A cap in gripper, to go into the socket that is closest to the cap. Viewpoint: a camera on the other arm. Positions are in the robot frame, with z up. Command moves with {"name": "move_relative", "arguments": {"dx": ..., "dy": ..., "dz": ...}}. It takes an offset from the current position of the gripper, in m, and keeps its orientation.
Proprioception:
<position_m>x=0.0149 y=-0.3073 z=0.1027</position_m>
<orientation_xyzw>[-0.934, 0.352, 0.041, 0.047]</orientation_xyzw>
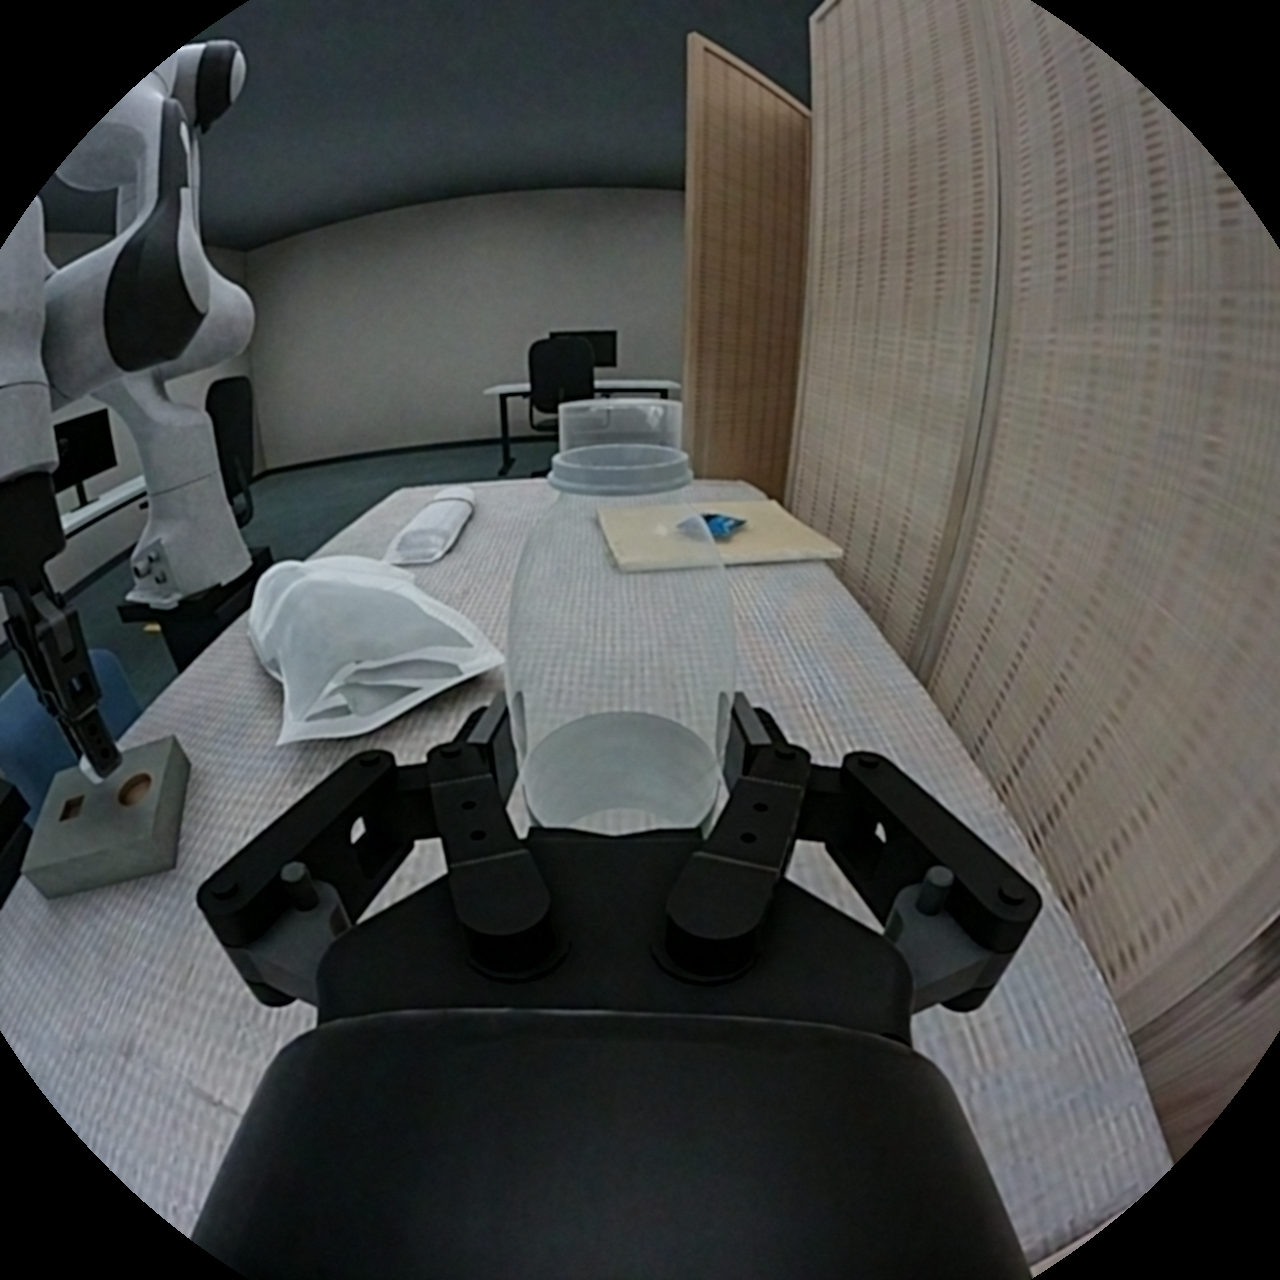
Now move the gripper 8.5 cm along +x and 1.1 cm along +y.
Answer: {"name": "move_relative", "arguments": {"dx": 0.0850, "dy": 0.0110, "dz": 0.0000}}
